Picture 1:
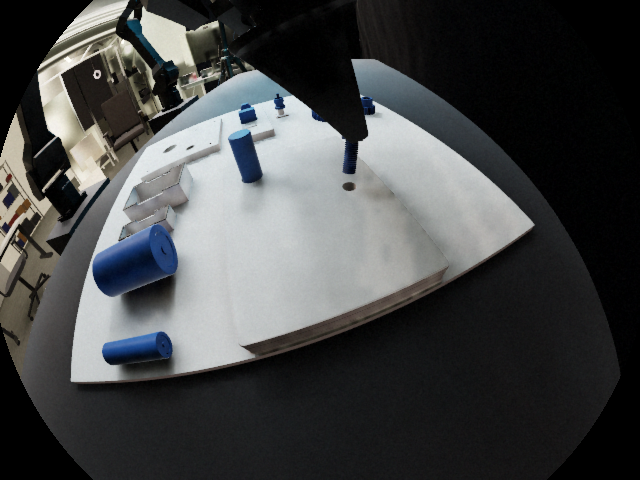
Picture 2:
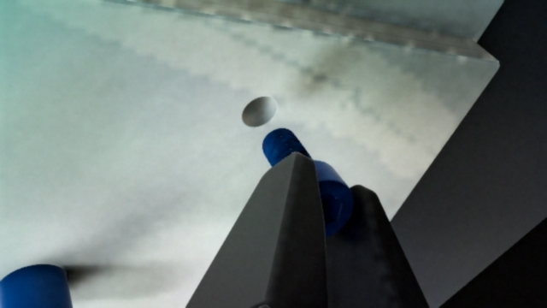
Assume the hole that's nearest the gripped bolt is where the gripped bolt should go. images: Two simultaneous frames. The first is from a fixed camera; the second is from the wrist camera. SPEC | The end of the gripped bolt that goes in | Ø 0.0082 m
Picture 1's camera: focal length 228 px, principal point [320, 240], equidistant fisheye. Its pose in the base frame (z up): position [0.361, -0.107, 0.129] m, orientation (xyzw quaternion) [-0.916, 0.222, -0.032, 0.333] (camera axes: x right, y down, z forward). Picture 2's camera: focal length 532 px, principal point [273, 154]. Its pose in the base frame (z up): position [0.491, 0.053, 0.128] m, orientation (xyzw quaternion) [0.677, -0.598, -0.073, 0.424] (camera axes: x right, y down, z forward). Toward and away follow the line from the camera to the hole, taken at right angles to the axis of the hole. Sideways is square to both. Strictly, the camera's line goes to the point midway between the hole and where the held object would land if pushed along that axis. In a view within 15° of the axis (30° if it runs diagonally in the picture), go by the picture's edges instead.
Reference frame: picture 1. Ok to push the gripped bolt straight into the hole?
No. Tilt the gripped bolt's back end 6.8 degrees to the left and 18.7 degrees toward the viewer, pivoting on its leading end. Then slide it straight in.
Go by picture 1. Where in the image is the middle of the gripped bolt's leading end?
[348, 172]
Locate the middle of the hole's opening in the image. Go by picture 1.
[349, 186]
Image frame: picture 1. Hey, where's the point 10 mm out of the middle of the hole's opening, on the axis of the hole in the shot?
[349, 173]
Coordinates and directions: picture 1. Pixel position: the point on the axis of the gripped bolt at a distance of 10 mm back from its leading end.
[350, 156]
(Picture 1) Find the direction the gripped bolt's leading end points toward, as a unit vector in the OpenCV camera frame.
[-0.06, 0.83, 0.55]
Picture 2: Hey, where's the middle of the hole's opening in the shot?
[260, 112]
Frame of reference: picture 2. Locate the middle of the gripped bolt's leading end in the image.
[278, 143]
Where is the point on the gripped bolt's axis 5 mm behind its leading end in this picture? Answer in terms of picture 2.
[284, 153]
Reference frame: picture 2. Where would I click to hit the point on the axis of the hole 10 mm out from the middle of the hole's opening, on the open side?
[277, 139]
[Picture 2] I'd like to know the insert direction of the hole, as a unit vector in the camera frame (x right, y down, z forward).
[-0.41, -0.66, 0.63]
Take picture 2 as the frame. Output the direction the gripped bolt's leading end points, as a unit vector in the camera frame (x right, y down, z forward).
[-0.27, -0.44, 0.86]
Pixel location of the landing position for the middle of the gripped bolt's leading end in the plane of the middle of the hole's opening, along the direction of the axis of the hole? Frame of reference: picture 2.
[259, 113]
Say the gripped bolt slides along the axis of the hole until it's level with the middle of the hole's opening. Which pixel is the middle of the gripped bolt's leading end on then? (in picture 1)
[348, 186]
